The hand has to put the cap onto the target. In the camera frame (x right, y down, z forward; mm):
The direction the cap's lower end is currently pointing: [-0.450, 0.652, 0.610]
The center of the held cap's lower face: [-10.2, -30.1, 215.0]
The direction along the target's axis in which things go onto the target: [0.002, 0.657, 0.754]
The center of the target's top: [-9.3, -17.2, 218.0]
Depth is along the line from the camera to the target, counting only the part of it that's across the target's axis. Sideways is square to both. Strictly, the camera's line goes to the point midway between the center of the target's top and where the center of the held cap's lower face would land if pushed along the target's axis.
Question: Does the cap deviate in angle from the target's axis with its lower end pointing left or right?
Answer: left

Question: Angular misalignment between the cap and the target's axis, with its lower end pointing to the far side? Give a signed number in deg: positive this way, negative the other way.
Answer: -4

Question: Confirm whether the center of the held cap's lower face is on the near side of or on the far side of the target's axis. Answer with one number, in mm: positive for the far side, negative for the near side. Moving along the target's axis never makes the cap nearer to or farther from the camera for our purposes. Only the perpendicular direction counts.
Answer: 7.8
